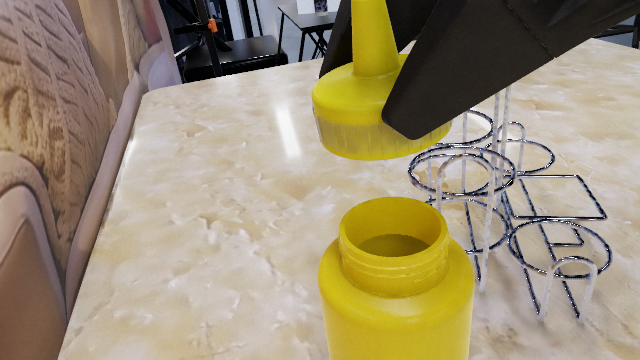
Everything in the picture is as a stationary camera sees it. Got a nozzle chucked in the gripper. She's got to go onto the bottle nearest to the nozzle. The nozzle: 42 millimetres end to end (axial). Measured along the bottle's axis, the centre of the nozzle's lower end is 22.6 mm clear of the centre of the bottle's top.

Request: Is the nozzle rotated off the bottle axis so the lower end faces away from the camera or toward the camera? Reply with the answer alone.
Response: Away
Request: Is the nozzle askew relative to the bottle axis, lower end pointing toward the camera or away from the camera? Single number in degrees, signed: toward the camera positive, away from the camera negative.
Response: -3.0
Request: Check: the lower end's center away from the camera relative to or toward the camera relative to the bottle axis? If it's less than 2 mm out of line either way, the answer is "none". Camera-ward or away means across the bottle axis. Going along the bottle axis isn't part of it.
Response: Away
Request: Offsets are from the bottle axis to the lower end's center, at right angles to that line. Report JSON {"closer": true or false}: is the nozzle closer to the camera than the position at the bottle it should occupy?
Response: {"closer": false}
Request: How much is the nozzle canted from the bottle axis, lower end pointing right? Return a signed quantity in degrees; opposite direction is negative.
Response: 4.5
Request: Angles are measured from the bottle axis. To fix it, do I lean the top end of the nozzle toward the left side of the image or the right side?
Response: Right side
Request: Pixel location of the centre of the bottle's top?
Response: (392, 225)
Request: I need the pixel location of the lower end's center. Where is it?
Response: (384, 126)
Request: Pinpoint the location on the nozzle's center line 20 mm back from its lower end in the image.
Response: (375, 59)
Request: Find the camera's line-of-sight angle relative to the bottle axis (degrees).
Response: 53.2
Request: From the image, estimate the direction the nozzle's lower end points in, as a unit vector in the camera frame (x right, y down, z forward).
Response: [0.20, 0.82, 0.53]
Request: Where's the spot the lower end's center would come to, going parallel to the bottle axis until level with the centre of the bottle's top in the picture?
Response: (387, 191)
